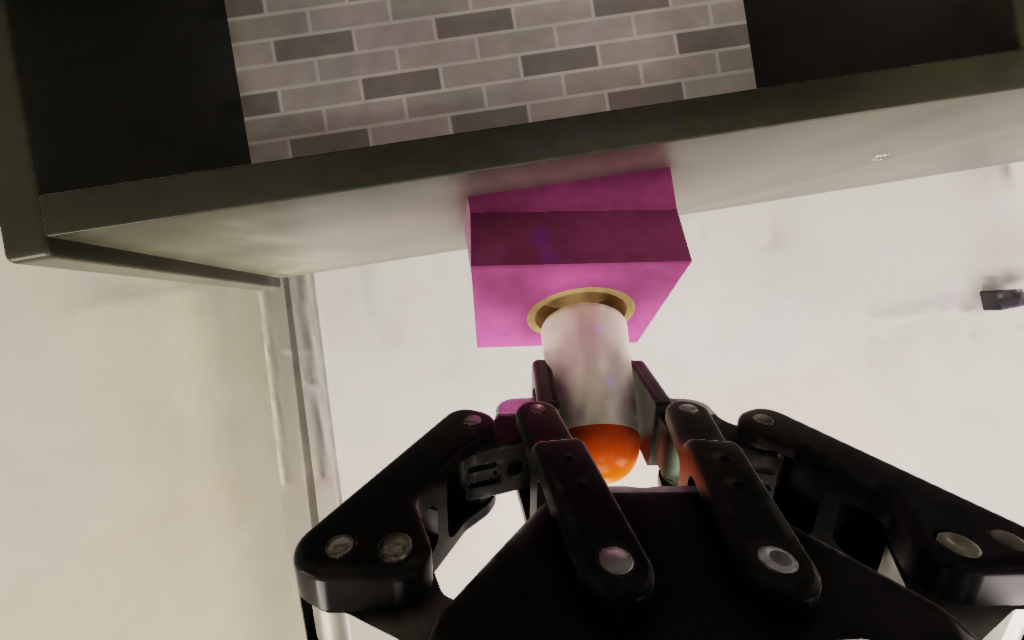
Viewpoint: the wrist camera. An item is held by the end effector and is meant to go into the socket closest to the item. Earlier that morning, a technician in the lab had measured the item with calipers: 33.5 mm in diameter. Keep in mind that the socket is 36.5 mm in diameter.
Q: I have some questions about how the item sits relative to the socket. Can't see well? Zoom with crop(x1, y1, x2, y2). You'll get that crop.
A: crop(420, 280, 710, 570)
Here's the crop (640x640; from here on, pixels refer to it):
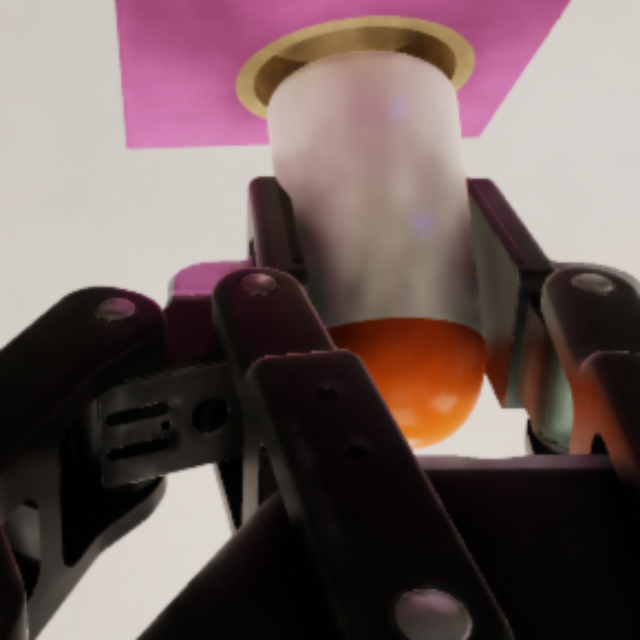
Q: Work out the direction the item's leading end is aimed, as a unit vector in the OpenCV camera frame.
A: [-0.01, -0.83, 0.55]
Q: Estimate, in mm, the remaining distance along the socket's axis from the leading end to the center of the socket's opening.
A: 3.8 mm
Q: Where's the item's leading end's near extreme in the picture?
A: (352, 45)
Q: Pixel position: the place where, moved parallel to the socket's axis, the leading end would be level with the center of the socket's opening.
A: (356, 79)
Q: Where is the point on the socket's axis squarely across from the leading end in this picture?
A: (356, 97)
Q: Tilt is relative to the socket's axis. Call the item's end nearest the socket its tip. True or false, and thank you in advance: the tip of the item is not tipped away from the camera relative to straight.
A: False
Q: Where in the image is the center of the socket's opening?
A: (354, 79)
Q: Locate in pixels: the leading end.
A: (359, 97)
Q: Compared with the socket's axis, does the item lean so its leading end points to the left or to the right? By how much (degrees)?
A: Right, 1°
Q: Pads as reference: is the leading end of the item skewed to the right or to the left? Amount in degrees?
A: 0°
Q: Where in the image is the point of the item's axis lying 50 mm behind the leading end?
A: (390, 374)
